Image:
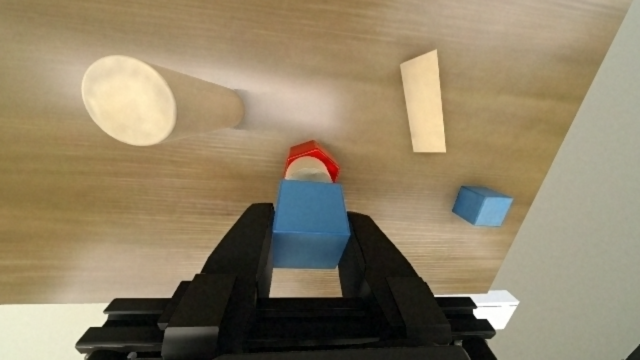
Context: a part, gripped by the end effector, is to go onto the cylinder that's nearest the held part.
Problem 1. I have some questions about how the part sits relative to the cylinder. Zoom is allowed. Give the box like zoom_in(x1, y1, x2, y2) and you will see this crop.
zoom_in(240, 140, 380, 280)
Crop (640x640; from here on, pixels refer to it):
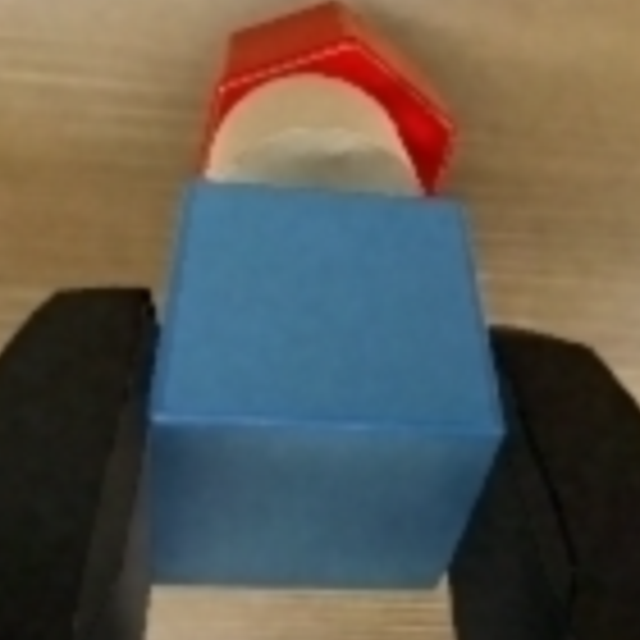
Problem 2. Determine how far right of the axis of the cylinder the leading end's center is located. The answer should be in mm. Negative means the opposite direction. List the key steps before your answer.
Leading end at [313, 279], cylinder at [316, 243]
Gap along the axis ≈ 9.6 mm
Pushed straight on, it lands at [309, 245]
Its miss has a component of 7.1 px left
Scale that way ≈ 8.2 px/mm
Offset = 7.1 / 8.2 = 0.9 mm
Answer: -0.9
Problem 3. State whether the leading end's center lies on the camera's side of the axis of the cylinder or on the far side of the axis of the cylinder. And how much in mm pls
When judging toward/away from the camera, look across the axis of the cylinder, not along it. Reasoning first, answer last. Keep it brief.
Leading end at [313, 279], cylinder at [316, 243]
Gap along the axis ≈ 9.6 mm
Pushed straight on, it lands at [309, 245]
Its miss has a component of 1.3 px away from the camera
Scale that way ≈ 7.5 px/mm
Offset = 1.3 / 7.5 = 0.2 mm
Answer: far side, 0.2 mm
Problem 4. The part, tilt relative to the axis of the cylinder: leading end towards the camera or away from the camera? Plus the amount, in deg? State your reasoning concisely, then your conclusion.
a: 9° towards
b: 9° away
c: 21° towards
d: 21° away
If it were straight, the part would be seen about 26° from end-on
It's seen about 47° from end-on
Its tail end leans 47 - 26 = 21° away from the camera, so its leading end points towards the camera
Answer: c
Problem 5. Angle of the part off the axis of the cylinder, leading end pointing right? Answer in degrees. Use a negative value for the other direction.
5
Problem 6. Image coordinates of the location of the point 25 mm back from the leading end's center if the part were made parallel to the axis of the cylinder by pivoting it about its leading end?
[327, 407]
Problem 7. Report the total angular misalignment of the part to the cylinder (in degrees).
21°
